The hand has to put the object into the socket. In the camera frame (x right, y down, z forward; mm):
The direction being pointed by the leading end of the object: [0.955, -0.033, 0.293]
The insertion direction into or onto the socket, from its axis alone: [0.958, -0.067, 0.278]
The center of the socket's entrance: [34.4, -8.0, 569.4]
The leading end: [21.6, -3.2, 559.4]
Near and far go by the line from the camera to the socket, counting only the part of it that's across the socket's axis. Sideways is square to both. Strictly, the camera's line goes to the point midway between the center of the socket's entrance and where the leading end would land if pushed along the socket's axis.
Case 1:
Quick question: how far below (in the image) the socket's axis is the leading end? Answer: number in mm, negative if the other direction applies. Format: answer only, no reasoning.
4

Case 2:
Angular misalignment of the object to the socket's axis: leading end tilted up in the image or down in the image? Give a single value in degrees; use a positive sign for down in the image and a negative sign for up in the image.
2

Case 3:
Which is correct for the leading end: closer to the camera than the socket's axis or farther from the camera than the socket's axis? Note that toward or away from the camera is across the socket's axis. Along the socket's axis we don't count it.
closer

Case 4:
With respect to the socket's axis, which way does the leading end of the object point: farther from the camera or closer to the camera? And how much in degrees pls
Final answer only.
1° farther
